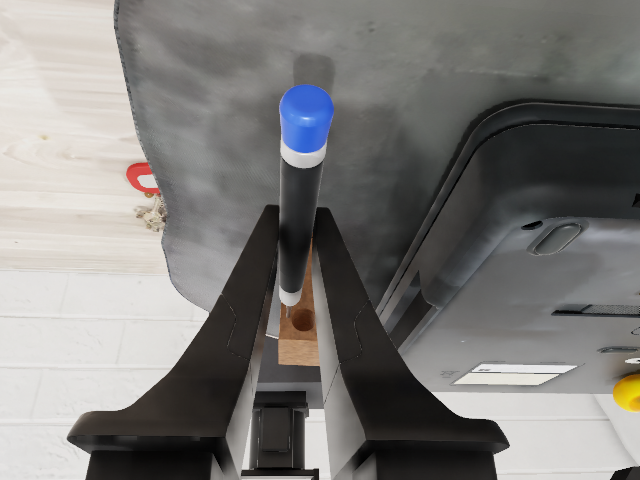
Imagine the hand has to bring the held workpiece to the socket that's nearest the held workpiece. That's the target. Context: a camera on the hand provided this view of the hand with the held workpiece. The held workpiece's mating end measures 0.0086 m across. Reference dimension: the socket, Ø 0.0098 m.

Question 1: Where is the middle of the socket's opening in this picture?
(303, 319)

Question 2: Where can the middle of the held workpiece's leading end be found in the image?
(288, 318)

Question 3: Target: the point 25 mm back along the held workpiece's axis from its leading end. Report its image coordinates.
(290, 289)

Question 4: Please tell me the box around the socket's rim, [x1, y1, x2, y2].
[291, 308, 315, 331]

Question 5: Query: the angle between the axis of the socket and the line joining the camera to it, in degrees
20

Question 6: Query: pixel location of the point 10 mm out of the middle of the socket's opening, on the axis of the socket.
(304, 310)

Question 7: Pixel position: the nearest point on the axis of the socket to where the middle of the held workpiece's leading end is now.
(303, 318)

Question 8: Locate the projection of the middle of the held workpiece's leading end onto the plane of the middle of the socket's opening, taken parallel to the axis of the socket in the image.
(288, 319)

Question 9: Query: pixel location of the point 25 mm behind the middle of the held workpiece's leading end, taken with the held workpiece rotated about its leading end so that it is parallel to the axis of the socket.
(289, 294)

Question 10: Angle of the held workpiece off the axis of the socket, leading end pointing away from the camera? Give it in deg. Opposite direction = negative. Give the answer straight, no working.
-5

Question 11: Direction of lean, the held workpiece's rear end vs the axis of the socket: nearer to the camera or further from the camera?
further

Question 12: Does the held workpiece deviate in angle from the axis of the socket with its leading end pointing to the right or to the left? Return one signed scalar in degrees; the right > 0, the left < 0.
-1

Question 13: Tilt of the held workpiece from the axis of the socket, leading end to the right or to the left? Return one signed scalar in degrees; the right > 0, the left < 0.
-1

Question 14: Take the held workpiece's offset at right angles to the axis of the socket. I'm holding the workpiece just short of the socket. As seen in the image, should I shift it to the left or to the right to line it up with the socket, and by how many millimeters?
To the right, 6 mm

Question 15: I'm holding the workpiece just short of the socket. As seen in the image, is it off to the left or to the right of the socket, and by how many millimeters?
To the left, 6 mm
